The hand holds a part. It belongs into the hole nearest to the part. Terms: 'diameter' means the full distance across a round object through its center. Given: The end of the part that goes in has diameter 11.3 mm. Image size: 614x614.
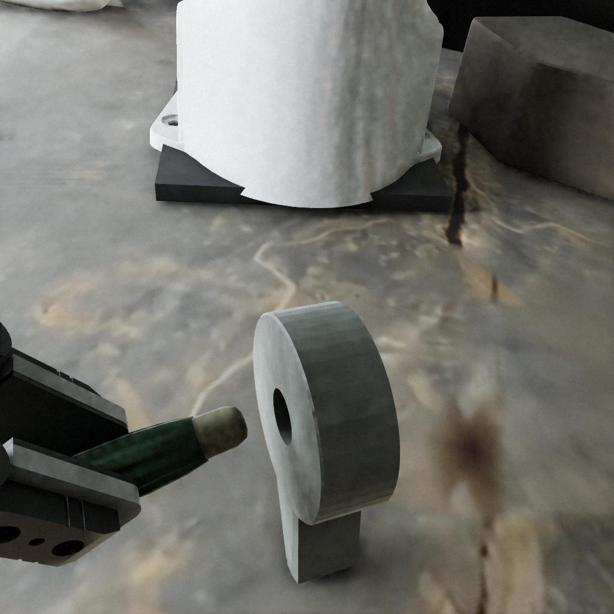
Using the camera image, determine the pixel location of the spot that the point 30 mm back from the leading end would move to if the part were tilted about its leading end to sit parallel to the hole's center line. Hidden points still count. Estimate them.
(128, 447)
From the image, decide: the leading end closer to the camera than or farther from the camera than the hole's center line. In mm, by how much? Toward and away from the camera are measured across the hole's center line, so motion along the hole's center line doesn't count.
closer, 1.3 mm
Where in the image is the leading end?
(245, 420)
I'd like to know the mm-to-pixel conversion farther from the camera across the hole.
0.9
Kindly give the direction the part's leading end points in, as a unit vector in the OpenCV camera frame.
[0.93, -0.35, 0.14]
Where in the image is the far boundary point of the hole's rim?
(275, 418)
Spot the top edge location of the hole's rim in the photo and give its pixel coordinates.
(275, 388)
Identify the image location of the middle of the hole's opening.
(282, 416)
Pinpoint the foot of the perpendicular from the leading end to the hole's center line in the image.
(245, 425)
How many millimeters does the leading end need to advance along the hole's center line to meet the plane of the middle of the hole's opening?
10.4 mm
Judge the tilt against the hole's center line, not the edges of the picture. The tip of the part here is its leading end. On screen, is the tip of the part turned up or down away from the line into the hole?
up
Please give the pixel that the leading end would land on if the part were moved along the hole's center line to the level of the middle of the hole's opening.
(282, 411)
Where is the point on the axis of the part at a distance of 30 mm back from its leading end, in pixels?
(135, 464)
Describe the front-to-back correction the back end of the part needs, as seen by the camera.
Leaning toward the camera
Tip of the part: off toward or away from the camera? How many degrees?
Toward, 12°
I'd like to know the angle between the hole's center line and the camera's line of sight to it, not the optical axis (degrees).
76°
